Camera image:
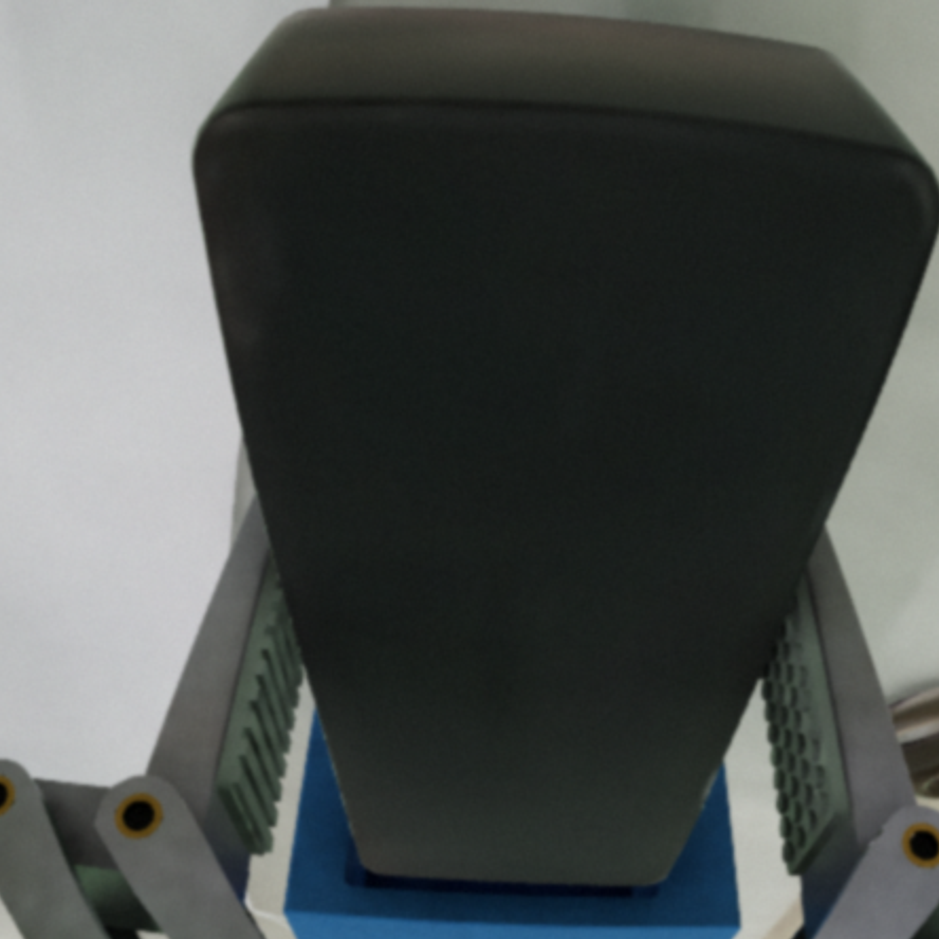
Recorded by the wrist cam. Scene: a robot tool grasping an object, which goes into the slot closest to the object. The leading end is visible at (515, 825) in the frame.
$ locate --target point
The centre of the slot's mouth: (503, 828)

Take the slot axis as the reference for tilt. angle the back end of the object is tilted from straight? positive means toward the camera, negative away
+2°
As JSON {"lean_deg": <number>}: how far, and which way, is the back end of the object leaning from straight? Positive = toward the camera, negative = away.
{"lean_deg": 2}
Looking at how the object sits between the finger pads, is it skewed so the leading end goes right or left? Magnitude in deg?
0 deg
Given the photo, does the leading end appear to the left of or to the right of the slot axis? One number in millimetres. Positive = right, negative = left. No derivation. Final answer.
2.9
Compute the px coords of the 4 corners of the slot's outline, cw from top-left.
(358, 759), (652, 771), (660, 897), (343, 885)
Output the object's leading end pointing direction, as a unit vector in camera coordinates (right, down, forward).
[-0.04, 0.62, 0.78]
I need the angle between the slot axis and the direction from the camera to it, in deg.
25 deg
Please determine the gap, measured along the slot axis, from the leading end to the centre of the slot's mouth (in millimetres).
2.6 mm
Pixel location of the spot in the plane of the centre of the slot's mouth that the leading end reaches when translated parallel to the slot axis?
(515, 829)
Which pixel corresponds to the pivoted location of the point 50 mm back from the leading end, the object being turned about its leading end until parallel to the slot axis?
(527, 720)
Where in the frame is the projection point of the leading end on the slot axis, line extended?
(504, 824)
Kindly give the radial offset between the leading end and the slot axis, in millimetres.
2.9 mm
